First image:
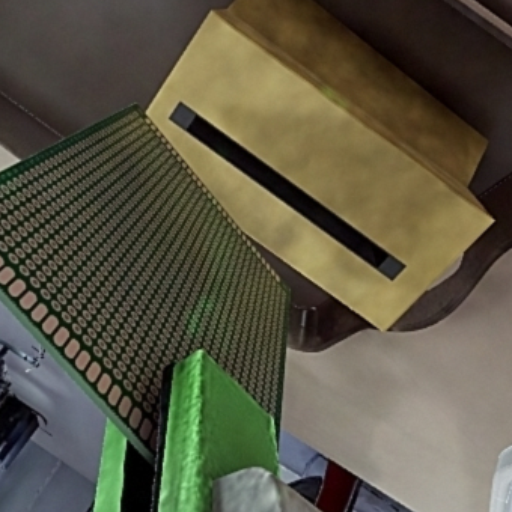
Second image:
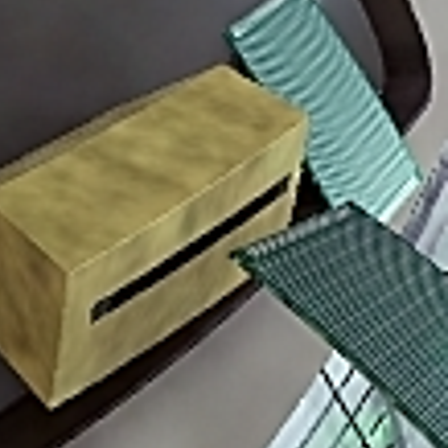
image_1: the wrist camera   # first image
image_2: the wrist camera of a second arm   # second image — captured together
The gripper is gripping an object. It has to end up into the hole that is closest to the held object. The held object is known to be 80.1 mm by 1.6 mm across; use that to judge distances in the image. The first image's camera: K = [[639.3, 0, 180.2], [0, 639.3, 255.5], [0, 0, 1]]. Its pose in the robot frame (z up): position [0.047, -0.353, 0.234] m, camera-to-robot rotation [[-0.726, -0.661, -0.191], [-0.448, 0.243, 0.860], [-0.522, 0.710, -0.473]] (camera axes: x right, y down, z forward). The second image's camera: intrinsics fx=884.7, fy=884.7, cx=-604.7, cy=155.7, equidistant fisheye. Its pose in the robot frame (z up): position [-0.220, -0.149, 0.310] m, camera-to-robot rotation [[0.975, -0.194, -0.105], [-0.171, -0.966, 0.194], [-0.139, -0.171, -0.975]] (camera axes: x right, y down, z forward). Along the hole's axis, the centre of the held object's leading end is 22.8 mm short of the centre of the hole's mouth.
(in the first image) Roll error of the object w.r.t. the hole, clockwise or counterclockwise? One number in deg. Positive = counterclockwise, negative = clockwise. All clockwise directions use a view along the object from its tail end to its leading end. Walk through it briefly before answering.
Across its leading end, its midline runs from x=134, y=103 to x=288, y=291
Matched to the hole, that would run from x=114, y=128 to x=311, y=271
So it's rolled about 15° clockwise
=> -15
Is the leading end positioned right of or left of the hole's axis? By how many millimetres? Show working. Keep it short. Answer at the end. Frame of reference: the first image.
Leading end at x=214, y=200, hole at x=288, y=192
Gap along the axis ≈ 22.8 mm
Pushed straight in, it lands at x=222, y=182
Its miss has a component of 65.6 px left
Scale that way ≈ 2.81 px/mm
Offset = 65.6 / 2.81 = 23.3 mm
=> 23.3 mm left
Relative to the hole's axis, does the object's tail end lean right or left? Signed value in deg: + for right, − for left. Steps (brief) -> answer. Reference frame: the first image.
Leading end at x=214, y=200
50 mm back along its center line: x=186, y=252
If it were straight, that would be at x=186, y=255
The difference has a component of 0.9 px left
At about 3.9 px/mm, that's 0.9 / 3.9 = 0.2 mm
Its tail end leans asin(0.2 / 50) = 0° that way
=> 0
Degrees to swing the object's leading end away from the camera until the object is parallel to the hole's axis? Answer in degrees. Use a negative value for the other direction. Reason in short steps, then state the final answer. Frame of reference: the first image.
If it were straight, the object would be seen about 18° from end-on
It's seen about 18° from end-on
Its tail end leans 18 - 18 = 0°
=> 0
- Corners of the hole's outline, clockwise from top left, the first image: x=196, y=114, x=389, y=255, x=377, y=268, x=185, y=129
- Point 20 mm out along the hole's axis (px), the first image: x=286, y=209
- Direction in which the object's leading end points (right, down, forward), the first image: [0.19, -0.35, 0.92]
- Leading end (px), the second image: x=296, y=225
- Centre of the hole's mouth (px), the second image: x=201, y=244
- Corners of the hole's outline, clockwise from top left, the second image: x=110, y=295, x=279, y=182, x=276, y=198, x=107, y=312
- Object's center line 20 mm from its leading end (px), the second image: x=342, y=261
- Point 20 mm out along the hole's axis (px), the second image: x=244, y=279
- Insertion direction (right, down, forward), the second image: [-0.06, -0.44, 0.89]
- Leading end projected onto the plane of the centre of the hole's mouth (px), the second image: x=246, y=188
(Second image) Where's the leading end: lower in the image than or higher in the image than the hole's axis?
Higher
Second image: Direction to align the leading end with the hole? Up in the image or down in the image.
Down
